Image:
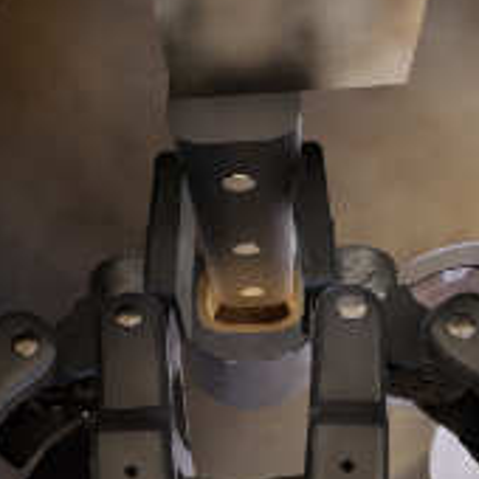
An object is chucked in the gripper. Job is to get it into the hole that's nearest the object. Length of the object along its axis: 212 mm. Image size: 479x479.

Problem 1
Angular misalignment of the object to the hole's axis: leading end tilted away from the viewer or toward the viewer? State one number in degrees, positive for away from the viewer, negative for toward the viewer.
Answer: 14.1
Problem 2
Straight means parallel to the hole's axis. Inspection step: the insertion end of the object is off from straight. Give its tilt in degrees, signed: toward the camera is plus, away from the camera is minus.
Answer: -14.1°
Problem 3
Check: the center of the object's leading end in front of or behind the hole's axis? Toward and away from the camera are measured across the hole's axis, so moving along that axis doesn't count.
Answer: Behind
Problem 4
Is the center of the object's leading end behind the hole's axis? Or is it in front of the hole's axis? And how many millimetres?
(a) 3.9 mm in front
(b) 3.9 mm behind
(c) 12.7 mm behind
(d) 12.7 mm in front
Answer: b
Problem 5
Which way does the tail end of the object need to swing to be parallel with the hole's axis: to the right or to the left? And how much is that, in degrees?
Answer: 1.3 degrees right
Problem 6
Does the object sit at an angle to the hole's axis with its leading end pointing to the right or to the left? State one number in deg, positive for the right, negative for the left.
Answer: 1.3
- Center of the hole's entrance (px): (250, 295)
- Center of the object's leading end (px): (253, 278)
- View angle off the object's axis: 17.8 degrees
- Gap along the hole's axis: 4.6 mm
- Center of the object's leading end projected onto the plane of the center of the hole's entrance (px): (253, 285)
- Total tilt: 14.2 degrees
